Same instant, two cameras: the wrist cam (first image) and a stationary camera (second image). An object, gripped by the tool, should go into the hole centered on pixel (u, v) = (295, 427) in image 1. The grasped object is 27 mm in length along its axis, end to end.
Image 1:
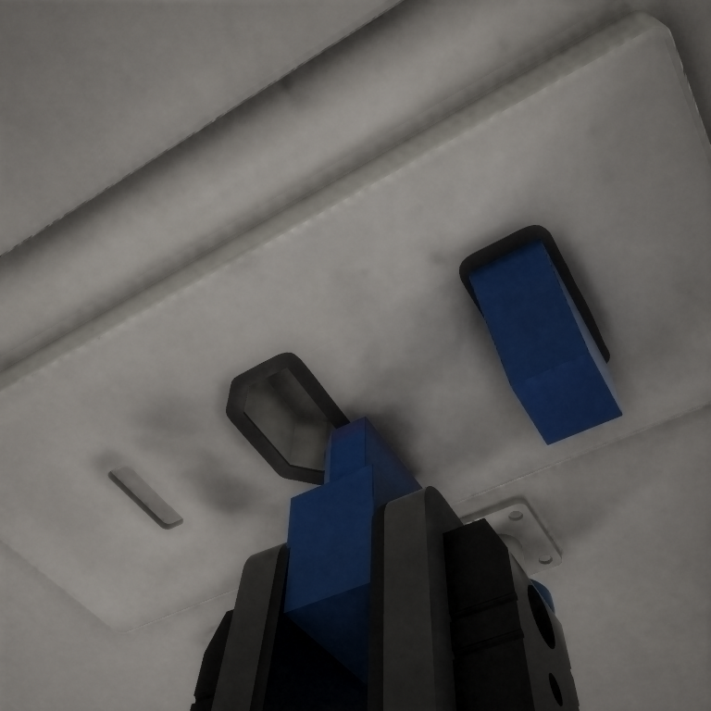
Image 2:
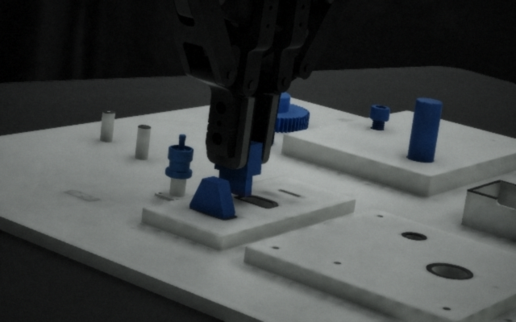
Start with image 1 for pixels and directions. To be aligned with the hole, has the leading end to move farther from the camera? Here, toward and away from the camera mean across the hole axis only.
No
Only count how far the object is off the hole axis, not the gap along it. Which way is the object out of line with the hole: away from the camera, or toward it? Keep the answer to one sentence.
It is out of line away from the camera.
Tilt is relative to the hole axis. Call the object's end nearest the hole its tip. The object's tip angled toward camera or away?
toward
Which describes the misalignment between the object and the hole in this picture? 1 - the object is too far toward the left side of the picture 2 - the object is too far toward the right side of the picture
2
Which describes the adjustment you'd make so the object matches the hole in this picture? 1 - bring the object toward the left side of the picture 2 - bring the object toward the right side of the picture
1
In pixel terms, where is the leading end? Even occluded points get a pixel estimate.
[373, 466]
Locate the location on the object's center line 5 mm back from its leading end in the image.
[374, 493]
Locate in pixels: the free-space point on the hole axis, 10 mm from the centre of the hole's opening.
[288, 477]
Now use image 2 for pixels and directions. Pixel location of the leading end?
[235, 192]
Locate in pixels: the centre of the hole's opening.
[258, 201]
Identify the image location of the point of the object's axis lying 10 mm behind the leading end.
[237, 173]
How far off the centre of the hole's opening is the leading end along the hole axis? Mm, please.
3.1 mm
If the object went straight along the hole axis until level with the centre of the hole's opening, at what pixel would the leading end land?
[235, 198]
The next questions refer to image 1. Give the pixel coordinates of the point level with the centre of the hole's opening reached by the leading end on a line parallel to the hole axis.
[373, 451]
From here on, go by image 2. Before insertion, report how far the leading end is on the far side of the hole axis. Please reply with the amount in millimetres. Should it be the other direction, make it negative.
-0.4
